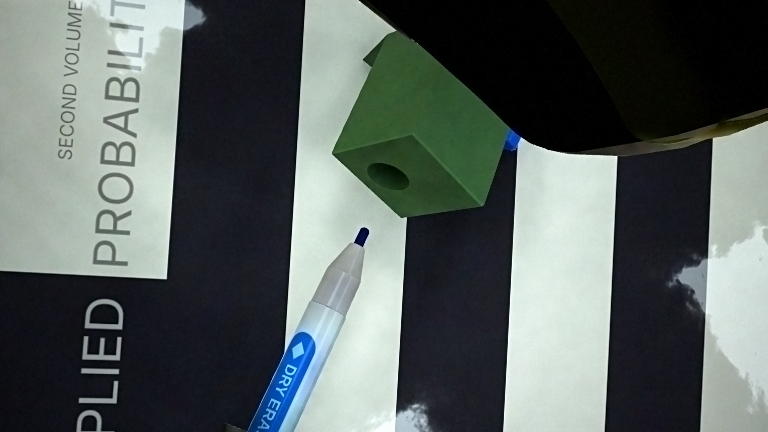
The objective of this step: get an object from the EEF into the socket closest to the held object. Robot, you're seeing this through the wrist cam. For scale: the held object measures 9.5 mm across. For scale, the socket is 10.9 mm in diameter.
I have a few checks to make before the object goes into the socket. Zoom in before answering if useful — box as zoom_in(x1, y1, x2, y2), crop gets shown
zoom_in(230, 100, 530, 400)
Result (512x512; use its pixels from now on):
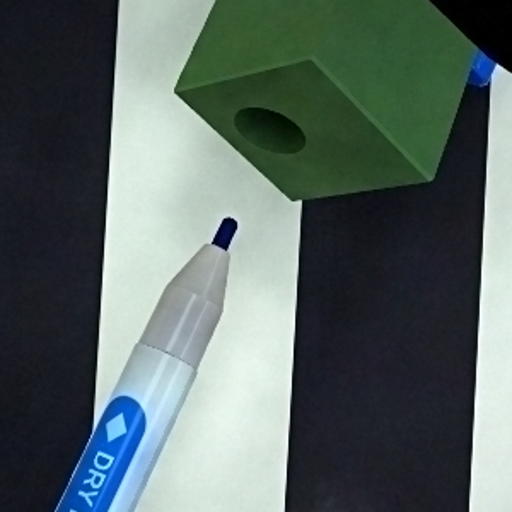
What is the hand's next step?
Tilt the object's back end 2.2° right and 11.2° towards the camera, pivoting on its leading end. Move the object 6.4 mm towards the camera. Then guide it straight in.
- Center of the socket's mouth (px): [269, 131]
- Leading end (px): [232, 218]
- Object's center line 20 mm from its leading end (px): [173, 345]
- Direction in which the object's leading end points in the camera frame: [0.40, -0.87, 0.29]
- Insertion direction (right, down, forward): [0.34, -0.82, 0.47]
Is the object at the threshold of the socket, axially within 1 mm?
No
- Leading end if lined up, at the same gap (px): [240, 200]
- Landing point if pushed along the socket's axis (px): [260, 151]
